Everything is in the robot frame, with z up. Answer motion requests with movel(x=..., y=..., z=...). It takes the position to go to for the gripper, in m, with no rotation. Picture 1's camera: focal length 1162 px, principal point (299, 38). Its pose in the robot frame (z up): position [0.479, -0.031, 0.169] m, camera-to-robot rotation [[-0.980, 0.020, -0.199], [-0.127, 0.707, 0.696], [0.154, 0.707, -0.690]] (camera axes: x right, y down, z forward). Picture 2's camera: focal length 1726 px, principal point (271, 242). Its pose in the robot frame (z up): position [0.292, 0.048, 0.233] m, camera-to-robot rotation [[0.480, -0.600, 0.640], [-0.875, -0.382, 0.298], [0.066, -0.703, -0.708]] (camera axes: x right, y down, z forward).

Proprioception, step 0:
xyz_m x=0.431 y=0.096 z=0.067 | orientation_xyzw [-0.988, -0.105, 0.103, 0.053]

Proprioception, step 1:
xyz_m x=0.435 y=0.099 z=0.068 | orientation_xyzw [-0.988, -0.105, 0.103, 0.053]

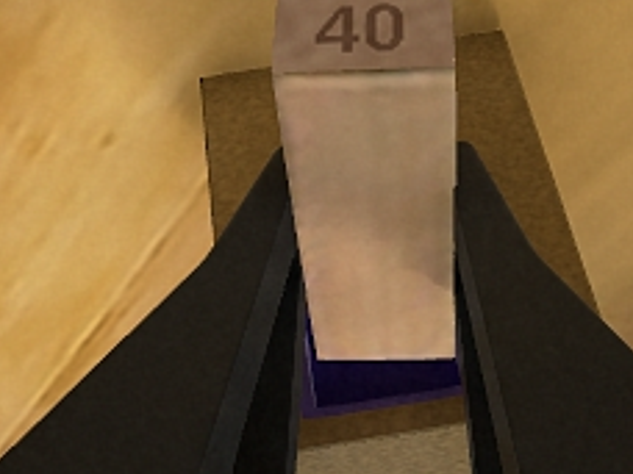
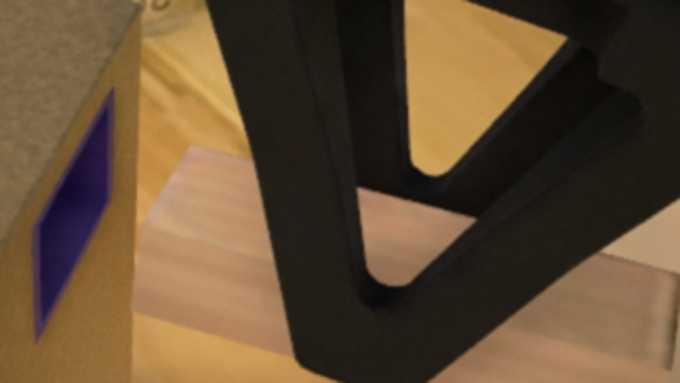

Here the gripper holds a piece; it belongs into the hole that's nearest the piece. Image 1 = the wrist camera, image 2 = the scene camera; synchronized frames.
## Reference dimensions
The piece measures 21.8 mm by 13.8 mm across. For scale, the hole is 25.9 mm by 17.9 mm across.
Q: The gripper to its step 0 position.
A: movel(x=0.431, y=0.096, z=0.067)
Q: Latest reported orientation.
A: [-0.988, -0.105, 0.103, 0.053]
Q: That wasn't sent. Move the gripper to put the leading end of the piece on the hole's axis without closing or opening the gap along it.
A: movel(x=0.435, y=0.099, z=0.066)
